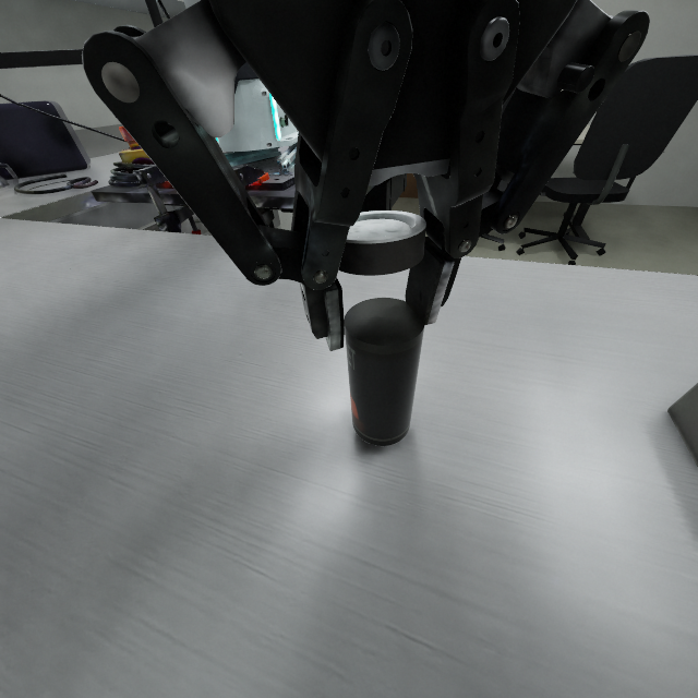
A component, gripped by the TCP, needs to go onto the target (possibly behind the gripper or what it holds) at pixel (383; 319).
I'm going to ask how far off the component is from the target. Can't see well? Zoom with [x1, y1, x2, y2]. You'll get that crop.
[300, 190, 470, 360]
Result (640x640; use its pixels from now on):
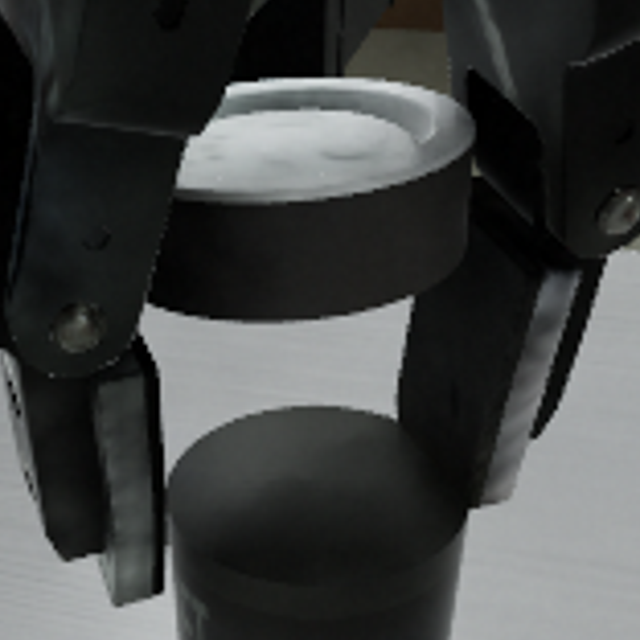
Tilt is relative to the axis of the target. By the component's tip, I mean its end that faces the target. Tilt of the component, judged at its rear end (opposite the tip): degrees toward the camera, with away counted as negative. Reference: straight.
-3°
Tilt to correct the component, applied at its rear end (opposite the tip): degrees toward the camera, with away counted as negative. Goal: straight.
3°
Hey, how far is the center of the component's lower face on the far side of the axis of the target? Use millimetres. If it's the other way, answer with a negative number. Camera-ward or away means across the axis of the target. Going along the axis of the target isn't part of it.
1
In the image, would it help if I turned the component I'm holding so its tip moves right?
No
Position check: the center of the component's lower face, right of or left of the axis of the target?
left
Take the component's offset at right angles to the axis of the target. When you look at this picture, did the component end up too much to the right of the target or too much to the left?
left
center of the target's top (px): [316, 486]
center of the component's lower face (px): [284, 246]
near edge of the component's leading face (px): [279, 323]
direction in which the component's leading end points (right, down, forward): [0.08, 0.78, 0.63]
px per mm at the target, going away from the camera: 4.5
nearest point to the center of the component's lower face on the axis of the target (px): [324, 250]
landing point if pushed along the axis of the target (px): [282, 480]
